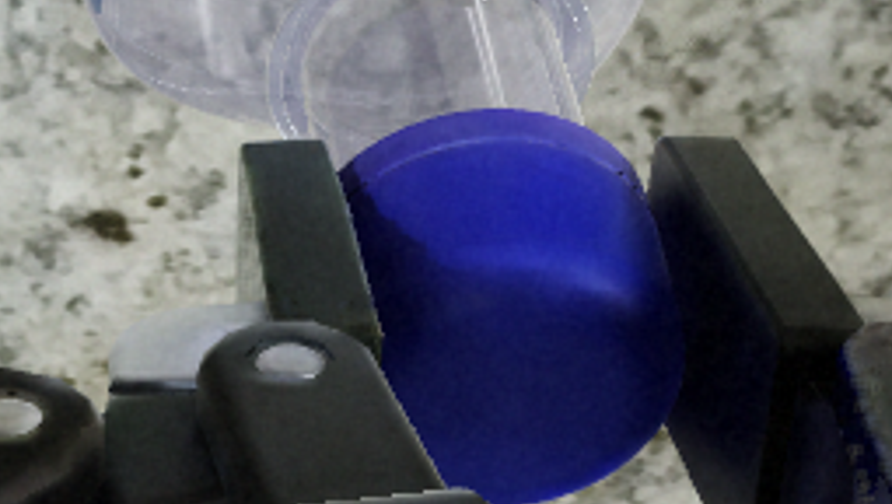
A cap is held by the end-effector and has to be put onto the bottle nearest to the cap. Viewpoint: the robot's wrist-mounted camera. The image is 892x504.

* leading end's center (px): [473, 242]
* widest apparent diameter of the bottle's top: 283 px
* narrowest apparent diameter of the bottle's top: 203 px
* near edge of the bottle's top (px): [438, 109]
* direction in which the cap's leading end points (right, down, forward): [-0.03, -0.68, 0.73]
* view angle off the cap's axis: 44°
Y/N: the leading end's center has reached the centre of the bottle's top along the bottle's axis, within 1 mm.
no
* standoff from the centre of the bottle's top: 5.8 mm
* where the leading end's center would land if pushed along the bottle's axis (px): [462, 199]
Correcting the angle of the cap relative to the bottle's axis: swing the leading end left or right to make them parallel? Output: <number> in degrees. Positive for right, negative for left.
-1
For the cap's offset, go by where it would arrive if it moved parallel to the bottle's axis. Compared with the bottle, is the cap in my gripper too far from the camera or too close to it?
It's too close to the camera.
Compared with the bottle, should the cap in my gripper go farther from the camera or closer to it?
It should go farther from the camera.
